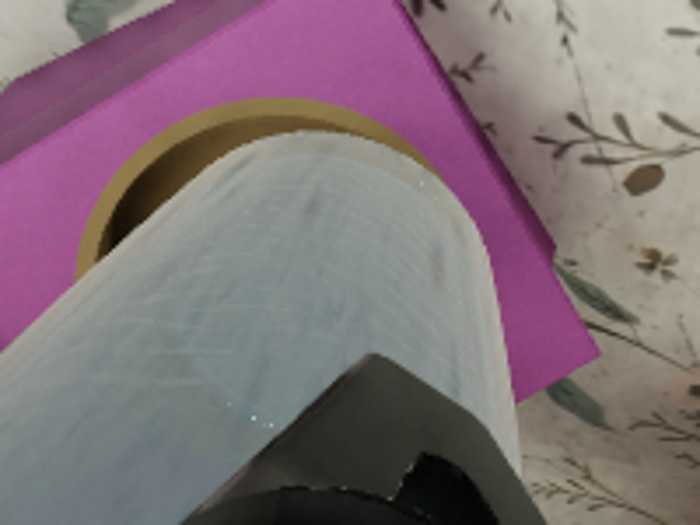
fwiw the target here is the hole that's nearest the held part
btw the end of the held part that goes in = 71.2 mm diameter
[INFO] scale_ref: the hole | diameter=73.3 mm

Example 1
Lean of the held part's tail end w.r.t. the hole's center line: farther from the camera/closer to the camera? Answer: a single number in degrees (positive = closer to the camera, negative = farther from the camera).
-1

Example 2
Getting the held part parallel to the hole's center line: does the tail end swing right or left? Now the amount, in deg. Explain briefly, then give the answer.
Leading end at [322, 293]
50 mm back along its center line: [276, 423]
If it were straight, that would be at [345, 411]
The difference has a component of 70.6 px left
At about 6.47 px/mm, that's 70.6 / 6.47 = 10.9 mm
Its tail end leans asin(10.9 / 50) = 13° that way, so its leading end points right
So: 13° right
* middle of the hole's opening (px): [278, 292]
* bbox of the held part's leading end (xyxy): [157, 129, 493, 441]
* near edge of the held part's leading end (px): [299, 129]
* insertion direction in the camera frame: [-0.11, -0.31, 0.95]
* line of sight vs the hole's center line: 22°
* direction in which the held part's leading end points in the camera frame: [0.10, -0.34, 0.93]
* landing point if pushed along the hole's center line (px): [320, 278]
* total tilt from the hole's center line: 13°
